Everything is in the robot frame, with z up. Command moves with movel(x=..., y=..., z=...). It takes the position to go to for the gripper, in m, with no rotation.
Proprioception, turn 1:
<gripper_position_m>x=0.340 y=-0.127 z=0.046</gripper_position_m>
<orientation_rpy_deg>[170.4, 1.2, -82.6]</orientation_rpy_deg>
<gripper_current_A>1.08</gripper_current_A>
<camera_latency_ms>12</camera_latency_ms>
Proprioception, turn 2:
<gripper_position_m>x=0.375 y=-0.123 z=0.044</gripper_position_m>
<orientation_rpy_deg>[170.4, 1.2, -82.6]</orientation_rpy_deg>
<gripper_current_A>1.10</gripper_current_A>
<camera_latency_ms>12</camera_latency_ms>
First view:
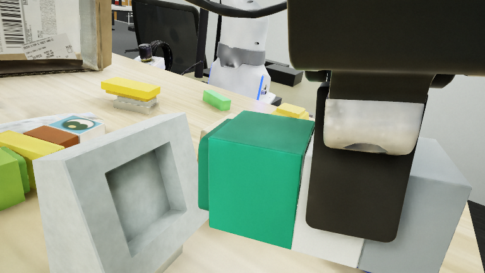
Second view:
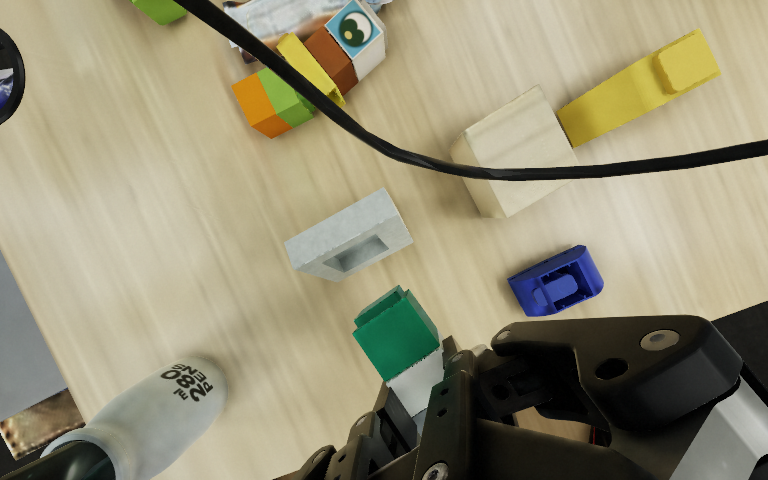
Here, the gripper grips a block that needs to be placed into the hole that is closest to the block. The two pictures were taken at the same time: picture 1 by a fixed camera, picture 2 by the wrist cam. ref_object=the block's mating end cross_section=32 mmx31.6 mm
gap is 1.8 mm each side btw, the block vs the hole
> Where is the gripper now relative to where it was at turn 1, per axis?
x=0.035 y=0.004 z=-0.002
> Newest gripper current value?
1.10 A
